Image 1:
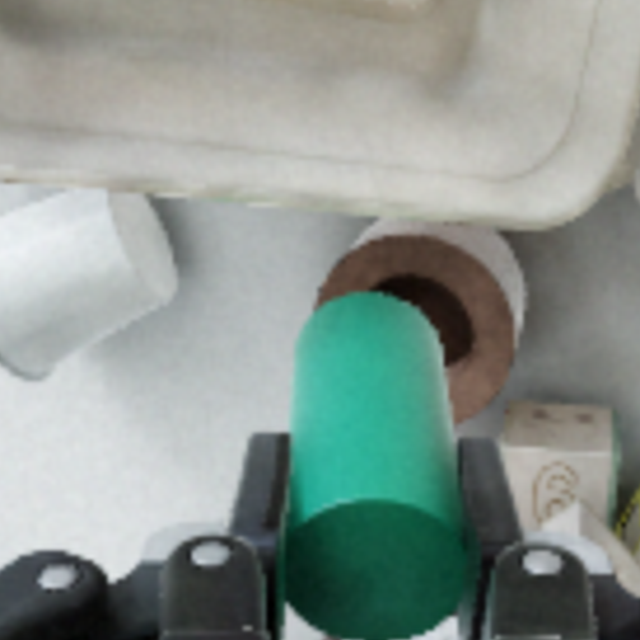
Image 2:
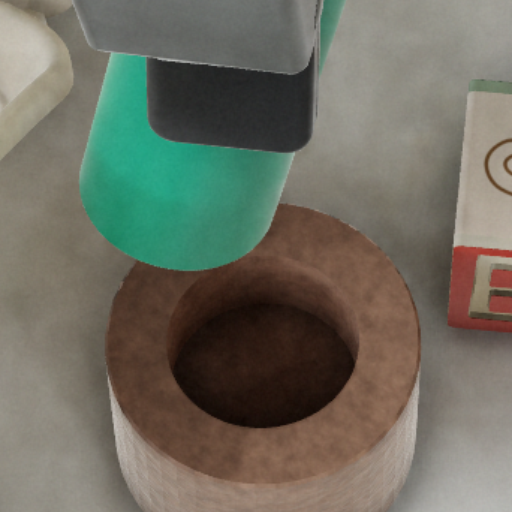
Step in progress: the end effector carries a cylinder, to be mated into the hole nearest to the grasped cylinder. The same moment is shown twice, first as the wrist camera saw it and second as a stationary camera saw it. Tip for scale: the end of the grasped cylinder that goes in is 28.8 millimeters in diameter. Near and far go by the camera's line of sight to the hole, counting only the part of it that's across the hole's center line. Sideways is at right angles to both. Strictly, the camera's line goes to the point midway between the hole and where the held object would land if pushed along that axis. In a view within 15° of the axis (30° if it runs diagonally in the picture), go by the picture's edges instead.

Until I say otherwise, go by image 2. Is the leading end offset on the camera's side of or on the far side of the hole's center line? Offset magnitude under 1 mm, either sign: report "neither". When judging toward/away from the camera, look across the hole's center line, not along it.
far side
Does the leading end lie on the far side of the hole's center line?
yes
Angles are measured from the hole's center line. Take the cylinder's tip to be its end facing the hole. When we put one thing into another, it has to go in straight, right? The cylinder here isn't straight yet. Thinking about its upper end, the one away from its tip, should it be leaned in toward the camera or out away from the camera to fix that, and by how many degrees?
In toward the camera, 10.5 degrees.
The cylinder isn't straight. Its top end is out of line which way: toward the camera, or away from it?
away
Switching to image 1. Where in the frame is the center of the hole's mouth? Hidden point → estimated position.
(412, 336)
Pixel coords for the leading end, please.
(368, 359)
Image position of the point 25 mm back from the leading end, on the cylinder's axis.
(369, 434)
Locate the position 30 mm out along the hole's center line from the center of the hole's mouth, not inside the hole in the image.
(389, 381)
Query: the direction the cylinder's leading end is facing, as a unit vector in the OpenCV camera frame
[0.10, -0.60, 0.79]
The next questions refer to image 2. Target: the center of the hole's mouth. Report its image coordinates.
(262, 341)
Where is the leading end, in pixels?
(177, 193)
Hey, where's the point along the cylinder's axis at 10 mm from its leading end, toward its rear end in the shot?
(189, 150)
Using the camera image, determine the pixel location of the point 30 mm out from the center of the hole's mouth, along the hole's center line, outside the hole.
(260, 255)
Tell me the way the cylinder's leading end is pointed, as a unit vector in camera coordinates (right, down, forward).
[-0.19, 0.56, 0.81]
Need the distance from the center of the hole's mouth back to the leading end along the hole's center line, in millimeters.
48.8
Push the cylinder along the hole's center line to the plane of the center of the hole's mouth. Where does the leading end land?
(187, 336)
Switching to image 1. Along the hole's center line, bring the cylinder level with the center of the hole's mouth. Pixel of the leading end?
(410, 288)
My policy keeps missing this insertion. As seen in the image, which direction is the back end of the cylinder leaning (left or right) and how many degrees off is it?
Right, 15.6 degrees
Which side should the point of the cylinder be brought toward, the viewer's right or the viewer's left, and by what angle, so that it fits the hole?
The viewer's right, 15.6°
